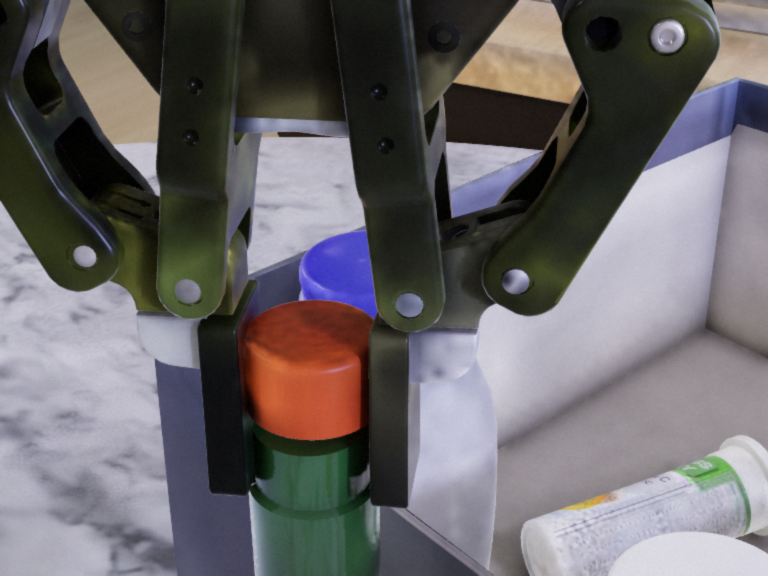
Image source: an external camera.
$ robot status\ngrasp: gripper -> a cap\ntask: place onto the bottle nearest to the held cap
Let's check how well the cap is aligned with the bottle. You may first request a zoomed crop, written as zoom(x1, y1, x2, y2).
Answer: zoom(210, 290, 440, 520)
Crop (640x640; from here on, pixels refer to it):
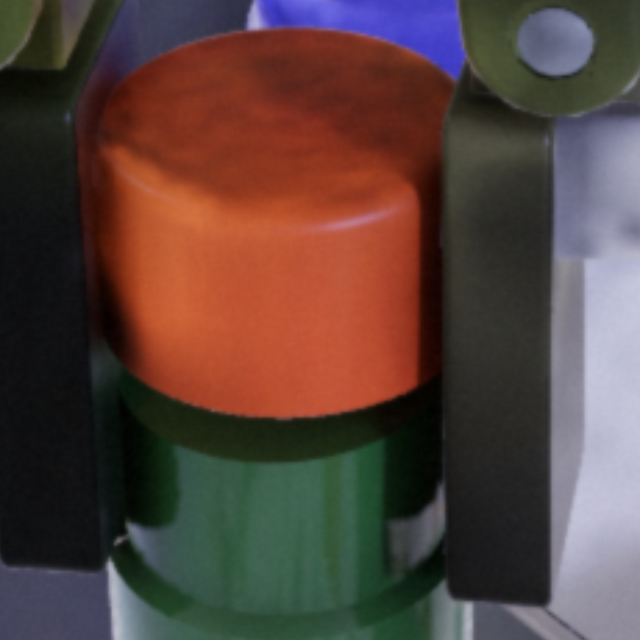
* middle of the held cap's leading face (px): [291, 310]
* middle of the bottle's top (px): [281, 361]
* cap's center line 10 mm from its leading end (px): [287, 184]
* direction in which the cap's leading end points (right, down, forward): [0.01, 0.87, 0.48]
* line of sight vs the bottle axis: 54°
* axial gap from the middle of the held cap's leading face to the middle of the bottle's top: 5.2 mm
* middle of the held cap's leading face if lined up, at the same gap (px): [278, 298]
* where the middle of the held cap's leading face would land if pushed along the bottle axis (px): [293, 373]

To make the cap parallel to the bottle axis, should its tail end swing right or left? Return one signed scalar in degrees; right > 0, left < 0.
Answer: 0

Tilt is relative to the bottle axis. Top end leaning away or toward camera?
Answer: away

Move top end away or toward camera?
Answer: toward

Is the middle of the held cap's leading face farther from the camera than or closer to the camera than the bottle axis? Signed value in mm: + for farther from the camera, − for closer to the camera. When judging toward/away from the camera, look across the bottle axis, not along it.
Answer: -1.5
